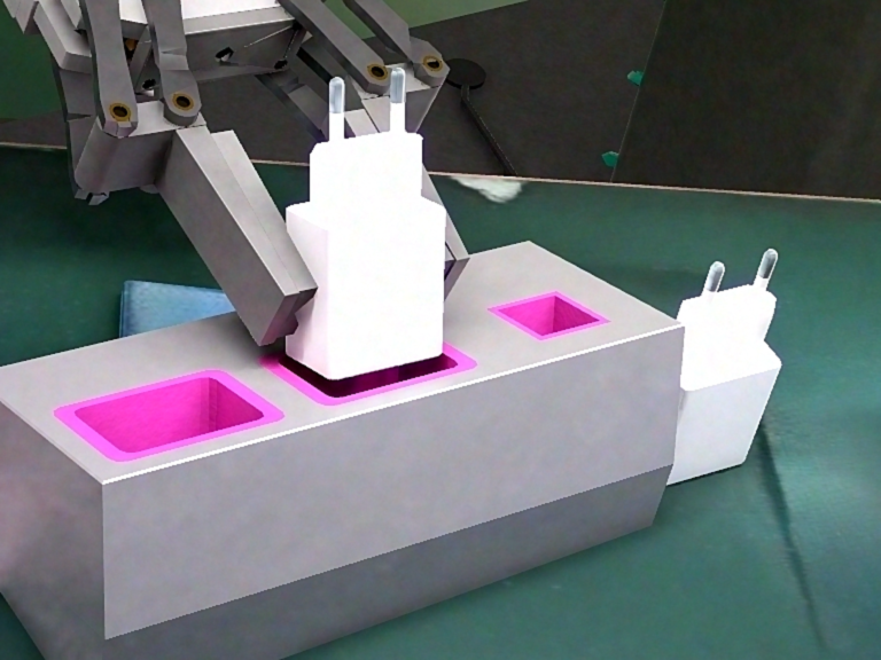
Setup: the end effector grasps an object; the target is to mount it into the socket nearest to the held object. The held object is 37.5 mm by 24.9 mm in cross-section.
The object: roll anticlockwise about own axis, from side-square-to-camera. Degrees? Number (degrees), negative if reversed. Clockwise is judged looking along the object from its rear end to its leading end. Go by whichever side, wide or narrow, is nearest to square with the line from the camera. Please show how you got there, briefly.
Across its leading end, its midline runs from [305, 368] to [420, 342]
Square to the camera, that would run from [295, 353] to [432, 356]
So it's rolled about 34° anticlockwise
=> 34
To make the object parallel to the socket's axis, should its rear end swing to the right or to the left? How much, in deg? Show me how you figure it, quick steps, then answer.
Leading end at [363, 354]
50 mm back along its center line: [366, 180]
If it were straight, that would be at [368, 184]
The difference has a component of 2.3 px to the left
At about 3.75 px/mm, that's 2.3 / 3.75 = 0.6 mm
Its rear end leans asin(0.6 / 50) = 1° that way, so its leading end points to the right
=> right, 1 degree
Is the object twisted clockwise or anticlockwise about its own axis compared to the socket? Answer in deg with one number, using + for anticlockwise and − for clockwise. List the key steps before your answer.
Across its leading end, its midline runs from [305, 368] to [420, 342]
Matched to the socket, that would run from [306, 368] to [419, 342]
So it's rolled about 1° clockwise
=> -1
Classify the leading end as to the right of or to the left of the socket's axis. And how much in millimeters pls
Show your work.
Leading end at [363, 354], socket at [368, 362]
Gap along the axis ≈ 1.0 mm
Pushed straight in, it lands at [363, 358]
Its miss has a component of 4.5 px to the left
Scale that way ≈ 3.65 px/mm
Offset = 4.5 / 3.65 = 1.2 mm
=> left, 1.2 mm
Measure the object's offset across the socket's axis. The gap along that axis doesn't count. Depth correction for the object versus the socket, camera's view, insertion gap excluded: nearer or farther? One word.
nearer
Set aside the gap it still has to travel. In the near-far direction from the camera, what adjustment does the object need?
Move it nearer the camera.
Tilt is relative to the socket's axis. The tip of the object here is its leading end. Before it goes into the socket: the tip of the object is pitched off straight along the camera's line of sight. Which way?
Toward the lens
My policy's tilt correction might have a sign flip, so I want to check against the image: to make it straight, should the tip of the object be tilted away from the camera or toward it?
The tip should be tilted away from the camera.
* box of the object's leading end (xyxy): [281, 328, 445, 382]
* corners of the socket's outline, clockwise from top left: [273, 359], [400, 327], [462, 365], [333, 399]
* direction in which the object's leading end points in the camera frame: [-0.02, 0.94, 0.35]
